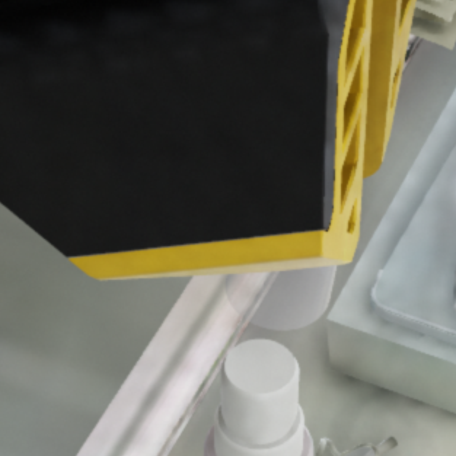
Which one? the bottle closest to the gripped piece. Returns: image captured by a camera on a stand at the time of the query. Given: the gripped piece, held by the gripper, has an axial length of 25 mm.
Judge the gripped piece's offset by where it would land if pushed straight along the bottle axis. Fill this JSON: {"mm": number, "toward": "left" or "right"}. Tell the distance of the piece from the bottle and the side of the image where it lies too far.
{"mm": 2.3, "toward": "right"}
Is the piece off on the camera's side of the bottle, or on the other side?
the other side
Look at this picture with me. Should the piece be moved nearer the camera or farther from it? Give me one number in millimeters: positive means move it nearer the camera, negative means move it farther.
+2.2 mm
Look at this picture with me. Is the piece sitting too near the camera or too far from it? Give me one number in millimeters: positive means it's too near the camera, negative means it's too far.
-2.2 mm
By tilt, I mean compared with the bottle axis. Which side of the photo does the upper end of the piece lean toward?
The right.
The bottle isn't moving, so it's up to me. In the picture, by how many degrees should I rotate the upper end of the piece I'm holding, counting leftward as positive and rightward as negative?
6°
